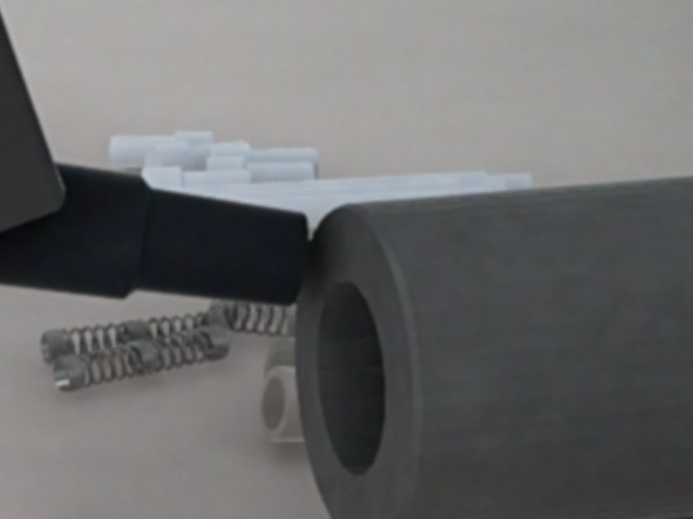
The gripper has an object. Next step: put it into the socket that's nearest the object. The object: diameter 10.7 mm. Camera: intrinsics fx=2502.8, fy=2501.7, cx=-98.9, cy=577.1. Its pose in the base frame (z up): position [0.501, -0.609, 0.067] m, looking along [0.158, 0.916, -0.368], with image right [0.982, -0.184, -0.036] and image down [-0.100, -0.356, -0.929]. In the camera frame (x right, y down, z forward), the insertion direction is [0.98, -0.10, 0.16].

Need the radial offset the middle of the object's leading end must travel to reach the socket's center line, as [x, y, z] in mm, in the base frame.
[0.0, -7.8, -8.2]
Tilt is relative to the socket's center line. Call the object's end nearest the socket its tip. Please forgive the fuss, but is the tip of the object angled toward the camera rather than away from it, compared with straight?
Yes
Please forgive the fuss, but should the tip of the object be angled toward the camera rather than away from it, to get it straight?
No
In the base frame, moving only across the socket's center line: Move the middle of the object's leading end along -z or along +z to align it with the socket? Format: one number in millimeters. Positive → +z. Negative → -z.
-8.2
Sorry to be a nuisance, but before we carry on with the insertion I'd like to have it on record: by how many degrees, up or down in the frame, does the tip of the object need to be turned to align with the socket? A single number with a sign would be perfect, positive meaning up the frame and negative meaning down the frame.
+12°
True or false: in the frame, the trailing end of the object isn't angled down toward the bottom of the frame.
True
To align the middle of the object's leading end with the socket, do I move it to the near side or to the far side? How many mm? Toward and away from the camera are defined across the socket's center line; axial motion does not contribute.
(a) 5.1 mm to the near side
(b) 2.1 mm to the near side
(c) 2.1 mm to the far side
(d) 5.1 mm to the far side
a
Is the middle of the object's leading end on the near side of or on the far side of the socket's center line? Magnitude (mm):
far side, 5.1 mm
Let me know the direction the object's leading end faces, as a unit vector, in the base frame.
[0.97, -0.12, -0.19]
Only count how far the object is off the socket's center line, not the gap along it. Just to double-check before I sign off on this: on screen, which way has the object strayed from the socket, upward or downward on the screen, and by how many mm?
Upward, 10.1 mm
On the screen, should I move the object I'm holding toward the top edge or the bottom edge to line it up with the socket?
bottom
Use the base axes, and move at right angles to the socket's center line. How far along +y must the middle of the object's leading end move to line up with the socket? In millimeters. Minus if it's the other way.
-7.8
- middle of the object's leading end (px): (295,260)
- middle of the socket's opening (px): (350,378)
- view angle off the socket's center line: 70 deg
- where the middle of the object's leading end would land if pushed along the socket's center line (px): (320,257)
